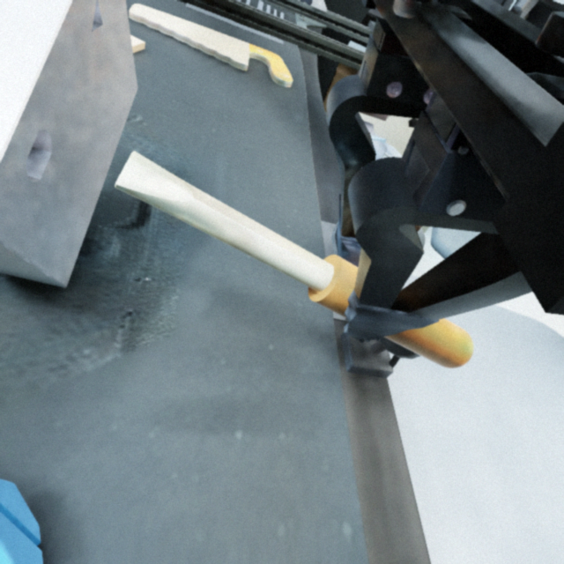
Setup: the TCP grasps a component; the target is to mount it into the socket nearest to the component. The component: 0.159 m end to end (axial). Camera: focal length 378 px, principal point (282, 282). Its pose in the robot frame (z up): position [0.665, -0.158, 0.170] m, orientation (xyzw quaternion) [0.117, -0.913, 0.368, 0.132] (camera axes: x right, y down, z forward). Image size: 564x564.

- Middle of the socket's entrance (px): (39, 156)
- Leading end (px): (123, 168)
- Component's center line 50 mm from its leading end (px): (265, 245)
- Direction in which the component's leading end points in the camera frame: [-0.82, -0.42, -0.40]
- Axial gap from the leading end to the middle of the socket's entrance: 23.4 mm
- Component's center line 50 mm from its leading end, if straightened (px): (283, 217)
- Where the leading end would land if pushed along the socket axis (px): (37, 142)
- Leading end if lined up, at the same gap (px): (123, 181)
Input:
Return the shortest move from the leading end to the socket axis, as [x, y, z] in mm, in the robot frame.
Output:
[0.0, -0.2, -4.6]
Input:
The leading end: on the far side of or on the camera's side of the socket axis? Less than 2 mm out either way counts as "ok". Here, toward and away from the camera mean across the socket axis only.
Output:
Camera's side
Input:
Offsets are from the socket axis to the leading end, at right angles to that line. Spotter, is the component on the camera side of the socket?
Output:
Yes
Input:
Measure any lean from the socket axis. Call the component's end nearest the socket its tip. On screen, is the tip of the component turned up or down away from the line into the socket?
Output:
up
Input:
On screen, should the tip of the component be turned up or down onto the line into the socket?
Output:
down
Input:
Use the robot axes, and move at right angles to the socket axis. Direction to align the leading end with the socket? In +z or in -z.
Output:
-z
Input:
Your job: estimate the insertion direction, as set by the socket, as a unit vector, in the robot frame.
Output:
[1.00, 0.08, 0.00]
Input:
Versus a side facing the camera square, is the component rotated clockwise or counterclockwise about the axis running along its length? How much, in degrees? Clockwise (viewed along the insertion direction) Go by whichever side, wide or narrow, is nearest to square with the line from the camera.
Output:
Clockwise, 22 deg
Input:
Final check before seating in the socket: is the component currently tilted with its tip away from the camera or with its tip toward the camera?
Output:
It is tilted with its tip 10° toward the camera.
